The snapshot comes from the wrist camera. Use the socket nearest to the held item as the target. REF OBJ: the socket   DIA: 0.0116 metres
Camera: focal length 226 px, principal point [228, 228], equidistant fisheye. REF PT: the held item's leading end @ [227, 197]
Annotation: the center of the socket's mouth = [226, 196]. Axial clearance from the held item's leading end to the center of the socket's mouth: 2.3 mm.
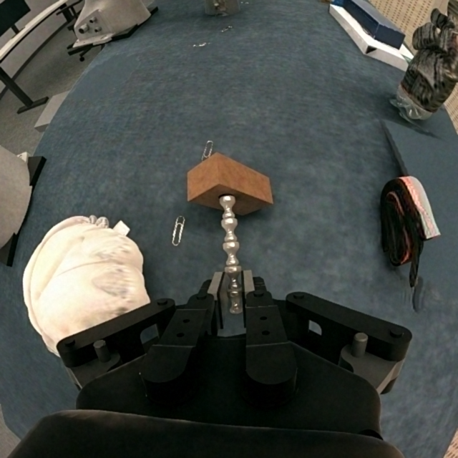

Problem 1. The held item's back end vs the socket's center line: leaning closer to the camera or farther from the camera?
Farther

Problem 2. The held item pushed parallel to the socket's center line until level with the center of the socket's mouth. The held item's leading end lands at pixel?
[226, 194]

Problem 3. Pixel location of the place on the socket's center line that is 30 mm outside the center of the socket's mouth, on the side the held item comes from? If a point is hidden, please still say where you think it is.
[229, 236]

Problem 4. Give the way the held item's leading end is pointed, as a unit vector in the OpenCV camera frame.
[-0.08, -0.98, 0.18]

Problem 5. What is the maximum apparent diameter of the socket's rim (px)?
16

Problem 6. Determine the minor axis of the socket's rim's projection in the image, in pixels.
6

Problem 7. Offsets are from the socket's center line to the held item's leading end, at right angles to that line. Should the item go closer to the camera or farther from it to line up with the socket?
Farther

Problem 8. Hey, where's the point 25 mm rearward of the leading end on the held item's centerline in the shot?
[229, 232]

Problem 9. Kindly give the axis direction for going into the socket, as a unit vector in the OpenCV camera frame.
[-0.08, -0.96, 0.27]

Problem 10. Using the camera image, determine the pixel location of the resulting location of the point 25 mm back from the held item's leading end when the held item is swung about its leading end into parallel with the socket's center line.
[230, 231]

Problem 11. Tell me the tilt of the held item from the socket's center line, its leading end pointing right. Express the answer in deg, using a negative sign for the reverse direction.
0.4

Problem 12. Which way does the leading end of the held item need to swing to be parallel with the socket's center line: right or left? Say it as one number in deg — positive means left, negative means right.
0.4

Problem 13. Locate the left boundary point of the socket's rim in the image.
[218, 197]

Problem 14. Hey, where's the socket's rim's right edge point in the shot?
[234, 196]
